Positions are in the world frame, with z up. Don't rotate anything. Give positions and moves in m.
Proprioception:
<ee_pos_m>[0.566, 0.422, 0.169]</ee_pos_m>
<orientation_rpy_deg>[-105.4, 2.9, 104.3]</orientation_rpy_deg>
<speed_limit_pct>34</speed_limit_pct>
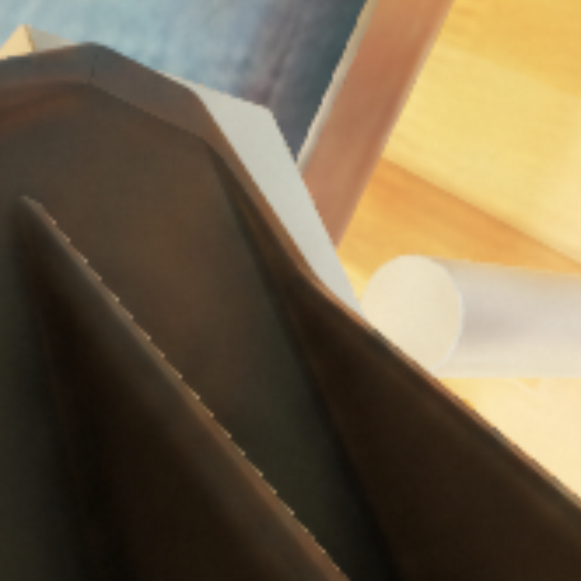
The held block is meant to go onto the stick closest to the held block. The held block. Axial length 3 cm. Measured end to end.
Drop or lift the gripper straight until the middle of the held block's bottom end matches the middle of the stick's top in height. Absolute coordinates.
[0.566, 0.422, 0.133]
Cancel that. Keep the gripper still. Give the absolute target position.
[0.566, 0.422, 0.169]
